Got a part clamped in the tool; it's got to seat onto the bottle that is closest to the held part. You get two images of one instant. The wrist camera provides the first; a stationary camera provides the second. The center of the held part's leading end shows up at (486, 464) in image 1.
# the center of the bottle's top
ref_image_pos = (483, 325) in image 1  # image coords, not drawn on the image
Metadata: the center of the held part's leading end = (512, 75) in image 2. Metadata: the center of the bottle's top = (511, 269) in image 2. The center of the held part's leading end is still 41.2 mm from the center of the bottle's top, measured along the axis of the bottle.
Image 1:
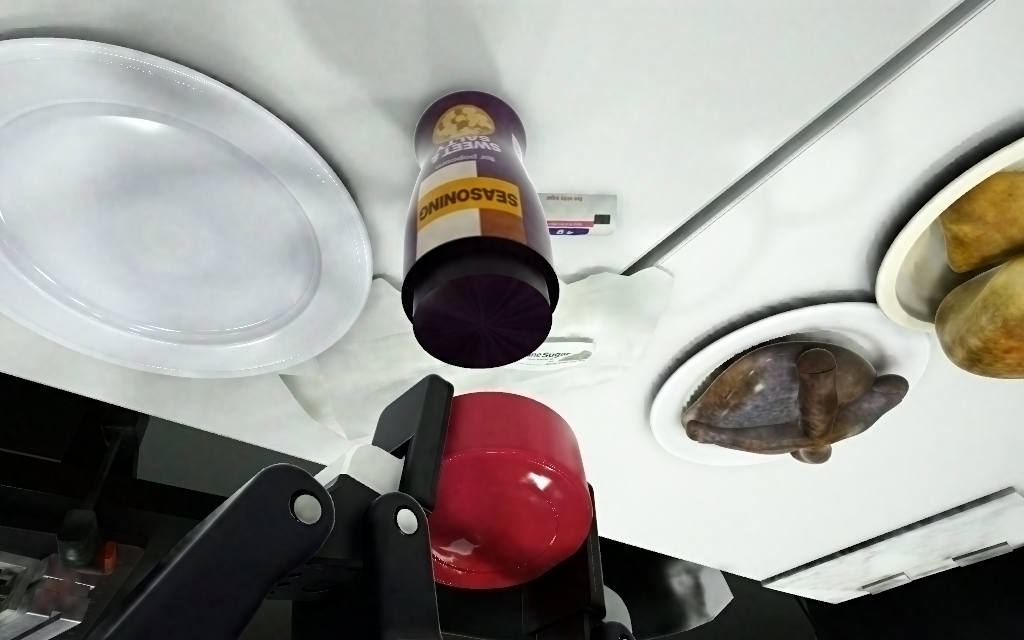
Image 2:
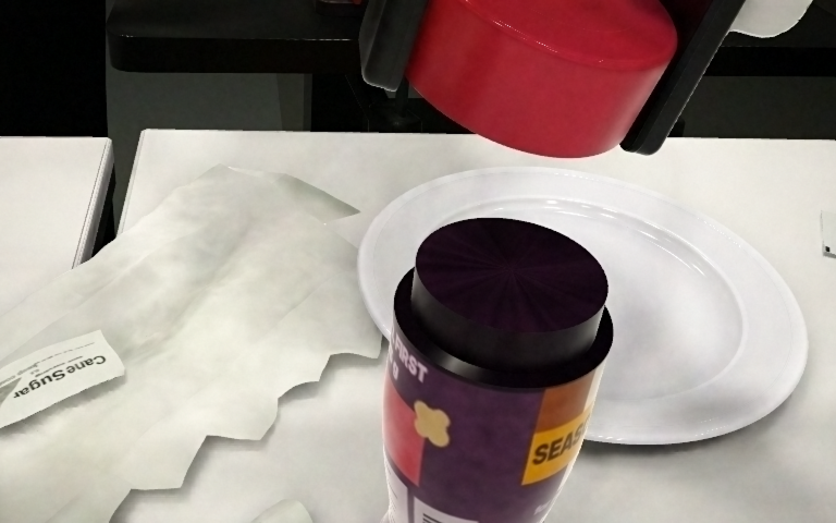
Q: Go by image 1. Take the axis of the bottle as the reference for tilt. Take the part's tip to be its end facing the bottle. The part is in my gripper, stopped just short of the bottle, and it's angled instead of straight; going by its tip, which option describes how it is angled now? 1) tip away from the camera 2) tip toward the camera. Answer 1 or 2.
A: 1
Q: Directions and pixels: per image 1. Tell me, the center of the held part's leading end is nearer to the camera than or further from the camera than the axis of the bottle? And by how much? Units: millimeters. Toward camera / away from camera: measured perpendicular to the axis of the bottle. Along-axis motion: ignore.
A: 9.2 mm further
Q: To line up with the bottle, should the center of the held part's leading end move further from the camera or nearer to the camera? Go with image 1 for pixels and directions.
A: nearer
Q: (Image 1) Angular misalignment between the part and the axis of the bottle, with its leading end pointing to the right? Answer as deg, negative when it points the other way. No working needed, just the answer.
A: 1
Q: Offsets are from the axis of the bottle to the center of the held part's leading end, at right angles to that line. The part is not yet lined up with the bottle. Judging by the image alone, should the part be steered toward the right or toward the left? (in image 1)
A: Toward the right
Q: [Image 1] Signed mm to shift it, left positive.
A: -1.6 mm
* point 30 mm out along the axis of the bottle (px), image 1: (489, 408)
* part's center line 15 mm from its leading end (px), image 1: (488, 510)
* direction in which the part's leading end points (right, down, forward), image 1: [-0.07, -0.52, 0.85]
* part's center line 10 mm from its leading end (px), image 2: (532, 31)
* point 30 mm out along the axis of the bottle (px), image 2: (536, 146)
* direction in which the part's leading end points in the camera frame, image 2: [-0.31, 0.67, 0.67]
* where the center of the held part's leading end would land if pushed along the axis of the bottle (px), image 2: (482, 248)
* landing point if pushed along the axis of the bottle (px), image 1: (479, 345)
